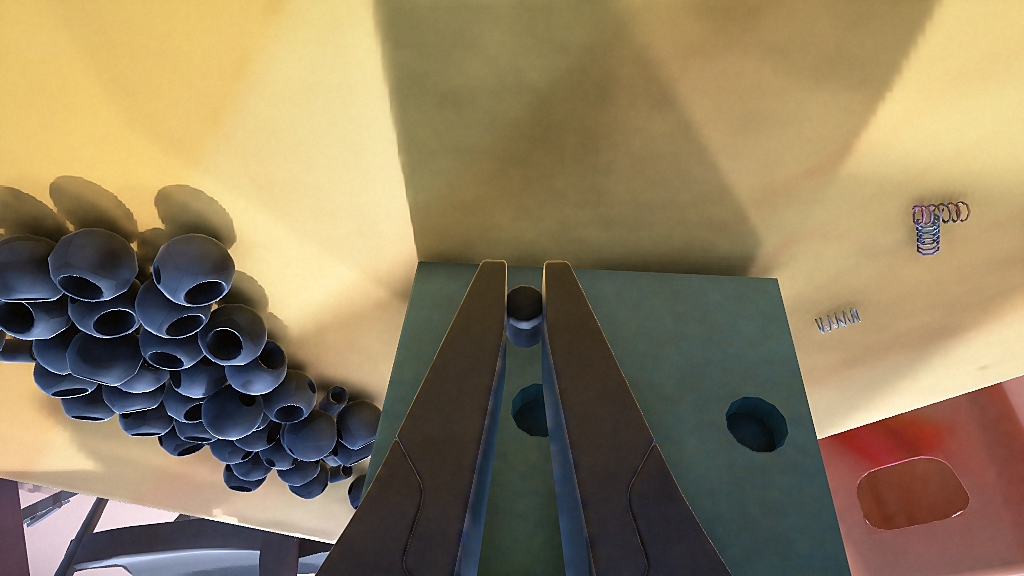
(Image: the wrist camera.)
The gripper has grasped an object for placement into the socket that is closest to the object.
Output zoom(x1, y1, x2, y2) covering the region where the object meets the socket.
zoom(400, 280, 620, 500)
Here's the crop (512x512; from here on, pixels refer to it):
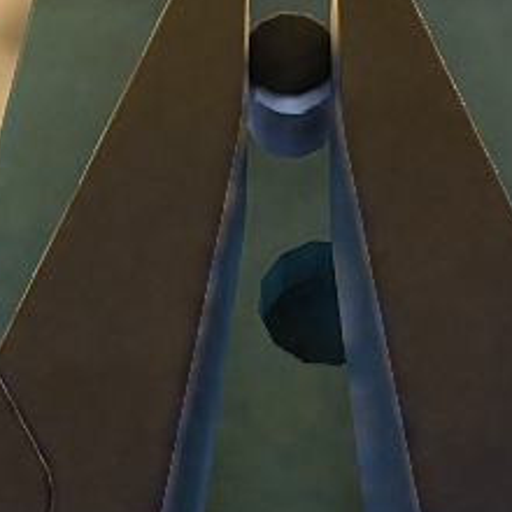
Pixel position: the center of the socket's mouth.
(326, 300)
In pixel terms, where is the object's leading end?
(291, 116)
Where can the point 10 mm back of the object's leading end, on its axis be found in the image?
(290, 68)
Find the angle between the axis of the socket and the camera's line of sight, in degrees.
26
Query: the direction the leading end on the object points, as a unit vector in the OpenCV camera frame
[0.04, 0.44, 0.90]
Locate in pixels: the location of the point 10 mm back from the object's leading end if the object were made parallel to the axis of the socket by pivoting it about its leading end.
(290, 45)
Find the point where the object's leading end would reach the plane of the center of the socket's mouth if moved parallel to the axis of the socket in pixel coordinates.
(294, 249)
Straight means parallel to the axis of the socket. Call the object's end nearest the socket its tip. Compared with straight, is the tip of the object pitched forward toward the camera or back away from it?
The tip is pitched back away from the camera.
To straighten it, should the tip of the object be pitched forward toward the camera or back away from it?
The tip should be pitched forward toward the camera.
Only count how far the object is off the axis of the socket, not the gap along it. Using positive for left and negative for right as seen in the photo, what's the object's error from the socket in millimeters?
+3.1 mm
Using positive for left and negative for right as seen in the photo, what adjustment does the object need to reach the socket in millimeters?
-3.1 mm
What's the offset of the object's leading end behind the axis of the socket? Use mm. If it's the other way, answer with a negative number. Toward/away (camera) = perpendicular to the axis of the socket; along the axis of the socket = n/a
5.4
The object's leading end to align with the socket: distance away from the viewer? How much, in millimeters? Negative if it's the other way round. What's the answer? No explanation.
-5.4
